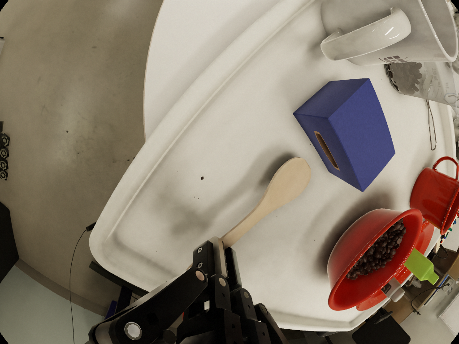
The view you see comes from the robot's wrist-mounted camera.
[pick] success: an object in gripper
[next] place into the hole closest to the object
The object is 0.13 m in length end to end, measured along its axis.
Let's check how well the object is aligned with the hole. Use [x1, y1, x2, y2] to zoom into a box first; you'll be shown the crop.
[210, 90, 390, 270]
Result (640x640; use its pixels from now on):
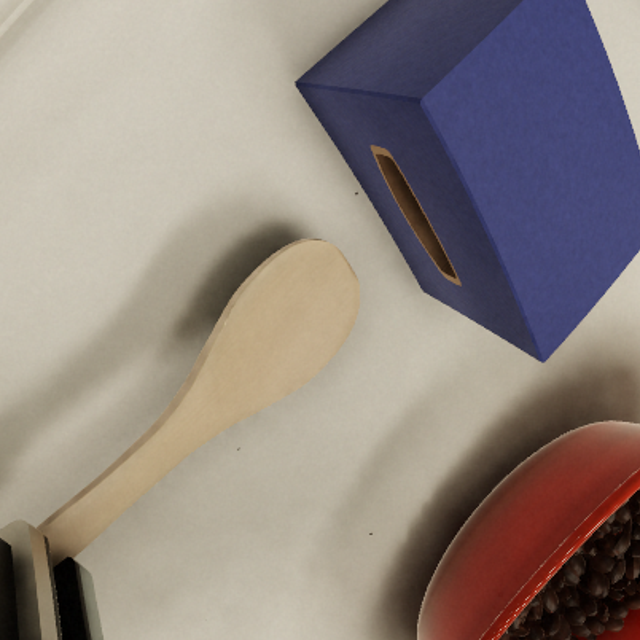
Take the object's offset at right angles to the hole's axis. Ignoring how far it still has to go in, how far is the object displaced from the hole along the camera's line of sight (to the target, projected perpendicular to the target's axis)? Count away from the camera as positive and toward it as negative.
+3.2 mm
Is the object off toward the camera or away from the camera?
away from the camera
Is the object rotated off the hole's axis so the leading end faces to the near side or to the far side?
far side
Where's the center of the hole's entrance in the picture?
(415, 216)
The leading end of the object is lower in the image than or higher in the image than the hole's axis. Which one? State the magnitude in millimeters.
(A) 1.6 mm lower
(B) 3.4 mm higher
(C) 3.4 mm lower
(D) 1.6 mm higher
B
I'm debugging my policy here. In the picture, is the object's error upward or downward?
Upward
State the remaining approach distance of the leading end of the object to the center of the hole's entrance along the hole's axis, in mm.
17.7 mm
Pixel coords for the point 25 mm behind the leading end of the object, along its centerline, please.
(269, 341)
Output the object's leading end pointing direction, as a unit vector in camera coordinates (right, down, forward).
[0.72, -0.69, 0.02]
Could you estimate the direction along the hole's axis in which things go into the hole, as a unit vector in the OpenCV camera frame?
[0.75, -0.66, -0.11]
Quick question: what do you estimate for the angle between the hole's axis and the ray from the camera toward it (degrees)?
70
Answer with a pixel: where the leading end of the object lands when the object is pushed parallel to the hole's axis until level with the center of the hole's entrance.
(401, 208)
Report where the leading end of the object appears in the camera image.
(346, 260)
